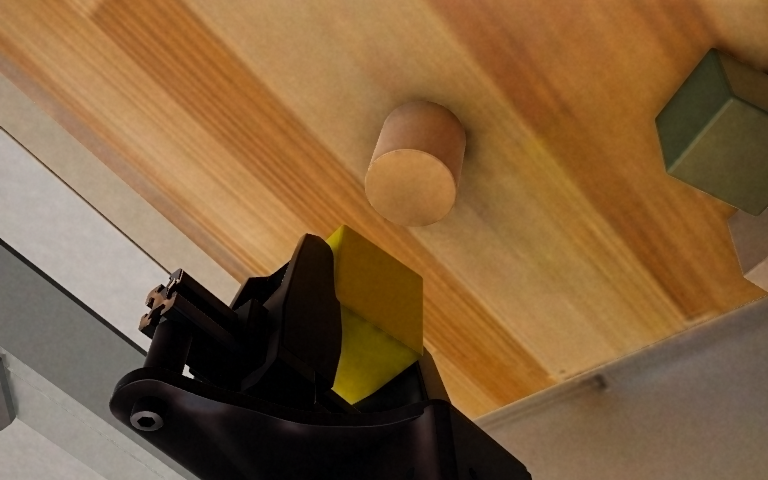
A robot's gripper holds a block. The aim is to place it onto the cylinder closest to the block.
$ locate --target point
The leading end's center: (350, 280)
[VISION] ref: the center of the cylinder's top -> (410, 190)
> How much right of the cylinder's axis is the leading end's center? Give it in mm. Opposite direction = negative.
-9
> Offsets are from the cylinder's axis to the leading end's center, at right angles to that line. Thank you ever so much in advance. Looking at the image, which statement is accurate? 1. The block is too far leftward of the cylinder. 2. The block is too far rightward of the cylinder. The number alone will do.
1
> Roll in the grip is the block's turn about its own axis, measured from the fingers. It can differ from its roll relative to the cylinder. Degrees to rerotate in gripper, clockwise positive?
+10.2°
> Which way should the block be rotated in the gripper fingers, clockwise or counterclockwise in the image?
Clockwise
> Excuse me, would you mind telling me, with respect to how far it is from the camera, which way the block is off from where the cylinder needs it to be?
Too far from the camera
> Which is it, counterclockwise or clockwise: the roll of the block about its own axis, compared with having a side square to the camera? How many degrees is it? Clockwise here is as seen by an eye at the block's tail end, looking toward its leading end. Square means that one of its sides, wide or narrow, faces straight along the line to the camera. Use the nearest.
Clockwise, 33.7°
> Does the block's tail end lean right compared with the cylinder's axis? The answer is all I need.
Yes
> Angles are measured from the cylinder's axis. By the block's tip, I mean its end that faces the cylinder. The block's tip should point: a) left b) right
b
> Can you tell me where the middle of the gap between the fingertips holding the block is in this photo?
(341, 309)
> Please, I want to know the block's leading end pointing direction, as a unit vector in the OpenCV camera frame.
[0.04, -0.62, 0.78]
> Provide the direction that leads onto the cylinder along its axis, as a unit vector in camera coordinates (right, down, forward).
[0.17, -0.61, 0.77]
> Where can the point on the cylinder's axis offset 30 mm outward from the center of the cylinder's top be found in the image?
(393, 253)
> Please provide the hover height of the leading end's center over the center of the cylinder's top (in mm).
35 mm
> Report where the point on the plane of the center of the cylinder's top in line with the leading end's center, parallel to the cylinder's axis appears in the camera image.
(374, 205)
